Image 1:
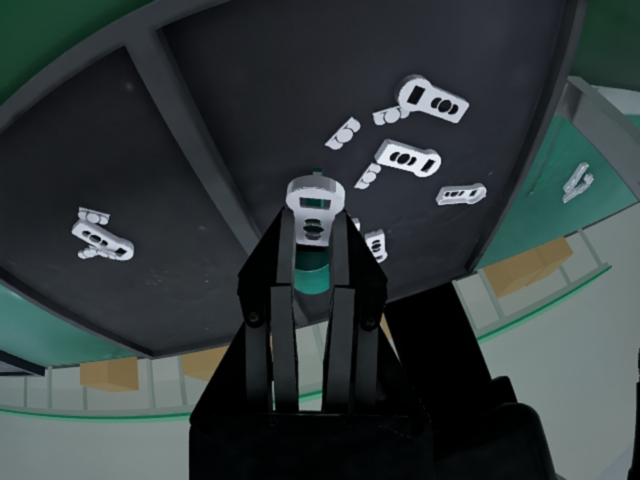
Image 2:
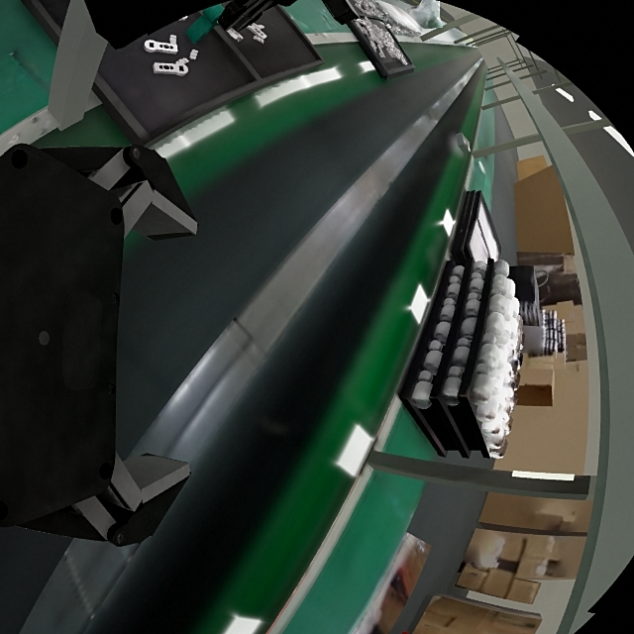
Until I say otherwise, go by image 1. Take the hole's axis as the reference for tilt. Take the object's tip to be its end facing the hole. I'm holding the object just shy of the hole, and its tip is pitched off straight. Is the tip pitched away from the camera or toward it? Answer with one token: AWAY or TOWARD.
AWAY

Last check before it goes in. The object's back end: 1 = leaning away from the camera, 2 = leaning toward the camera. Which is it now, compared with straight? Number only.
2

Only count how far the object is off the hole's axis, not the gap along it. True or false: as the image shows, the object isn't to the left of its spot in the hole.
True

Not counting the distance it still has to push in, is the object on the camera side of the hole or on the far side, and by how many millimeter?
On the far side, 1.2 mm.

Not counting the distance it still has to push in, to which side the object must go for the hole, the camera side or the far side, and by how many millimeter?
To the camera side, 1.2 mm.

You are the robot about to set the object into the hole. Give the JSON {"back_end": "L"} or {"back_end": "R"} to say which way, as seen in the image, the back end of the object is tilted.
{"back_end": "R"}
